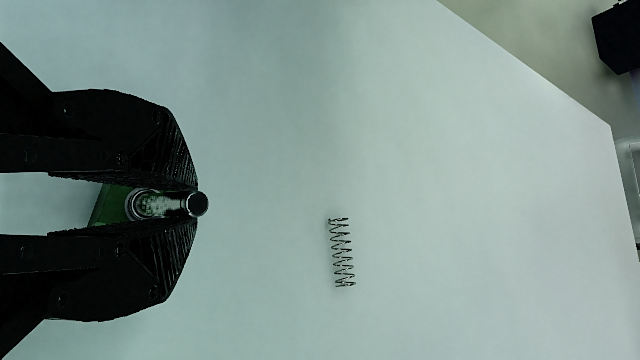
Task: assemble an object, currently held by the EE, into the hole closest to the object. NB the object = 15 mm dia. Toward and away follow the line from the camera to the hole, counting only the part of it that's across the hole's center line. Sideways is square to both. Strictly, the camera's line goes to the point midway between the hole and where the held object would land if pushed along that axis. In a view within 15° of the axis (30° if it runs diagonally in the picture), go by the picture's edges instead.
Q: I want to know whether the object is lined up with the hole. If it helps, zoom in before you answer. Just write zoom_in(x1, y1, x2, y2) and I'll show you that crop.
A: zoom_in(90, 140, 200, 250)
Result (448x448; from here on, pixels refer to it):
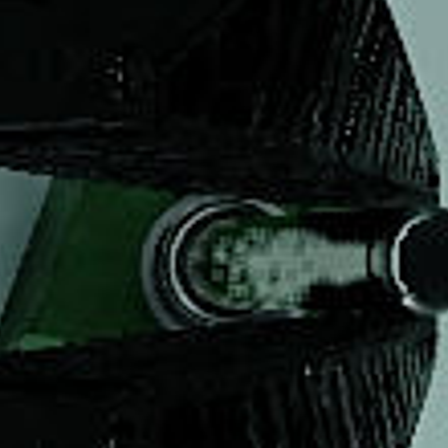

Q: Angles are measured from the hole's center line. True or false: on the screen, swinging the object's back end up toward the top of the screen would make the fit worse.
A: False

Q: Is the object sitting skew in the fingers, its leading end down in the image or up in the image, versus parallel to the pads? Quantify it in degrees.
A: 0.1° down

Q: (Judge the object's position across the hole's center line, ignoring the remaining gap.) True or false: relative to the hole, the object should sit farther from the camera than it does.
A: True

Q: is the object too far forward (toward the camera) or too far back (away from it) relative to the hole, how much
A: too far forward, 3 mm
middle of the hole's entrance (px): (229, 271)
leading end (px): (224, 263)
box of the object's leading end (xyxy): [159, 201, 285, 325]
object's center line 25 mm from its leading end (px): (305, 262)
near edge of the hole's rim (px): (164, 309)
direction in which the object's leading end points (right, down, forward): [-0.66, 0.05, 0.75]
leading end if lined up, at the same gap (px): (250, 259)
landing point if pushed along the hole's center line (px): (203, 275)
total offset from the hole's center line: 3 mm
